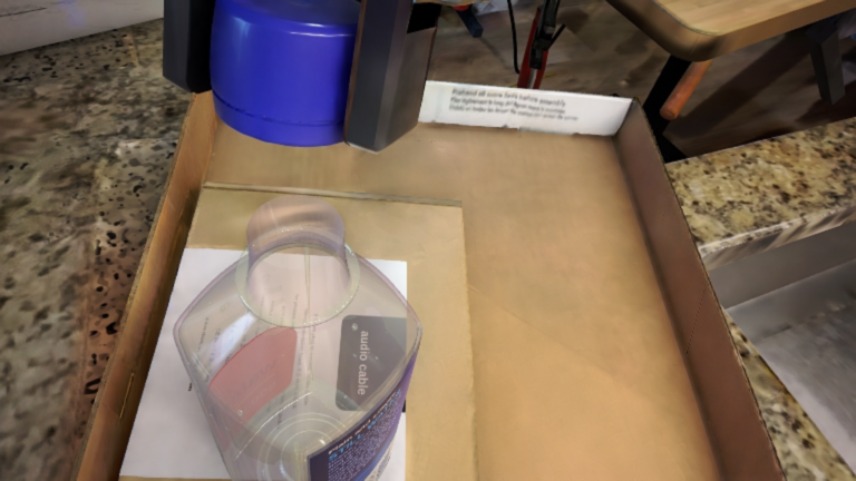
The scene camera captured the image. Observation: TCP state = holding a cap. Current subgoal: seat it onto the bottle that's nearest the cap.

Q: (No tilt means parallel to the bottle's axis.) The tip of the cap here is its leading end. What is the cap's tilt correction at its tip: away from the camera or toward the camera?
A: The tip needs 17° away from the camera.
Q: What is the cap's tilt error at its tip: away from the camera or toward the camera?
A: The tip is off by 17° toward the camera.
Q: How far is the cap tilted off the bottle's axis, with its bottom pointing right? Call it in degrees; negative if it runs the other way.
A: -6
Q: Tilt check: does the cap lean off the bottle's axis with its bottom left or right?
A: left
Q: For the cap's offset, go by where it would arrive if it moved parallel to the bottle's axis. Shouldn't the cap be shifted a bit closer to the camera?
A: Yes
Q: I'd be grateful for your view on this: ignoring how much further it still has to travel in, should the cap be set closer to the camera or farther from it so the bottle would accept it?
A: closer
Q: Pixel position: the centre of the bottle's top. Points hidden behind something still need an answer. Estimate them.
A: (296, 229)
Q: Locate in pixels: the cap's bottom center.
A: (292, 114)
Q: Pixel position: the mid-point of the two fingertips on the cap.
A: (296, 111)
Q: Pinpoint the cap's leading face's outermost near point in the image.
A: (297, 148)
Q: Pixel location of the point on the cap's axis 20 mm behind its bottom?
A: (300, 11)
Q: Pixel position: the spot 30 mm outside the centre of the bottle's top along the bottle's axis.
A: (291, 136)
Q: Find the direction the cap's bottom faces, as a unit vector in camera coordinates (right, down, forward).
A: [-0.19, 0.82, 0.55]
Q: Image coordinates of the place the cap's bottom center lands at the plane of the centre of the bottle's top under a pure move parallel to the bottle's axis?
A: (298, 218)
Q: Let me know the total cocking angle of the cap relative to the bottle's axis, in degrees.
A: 19°
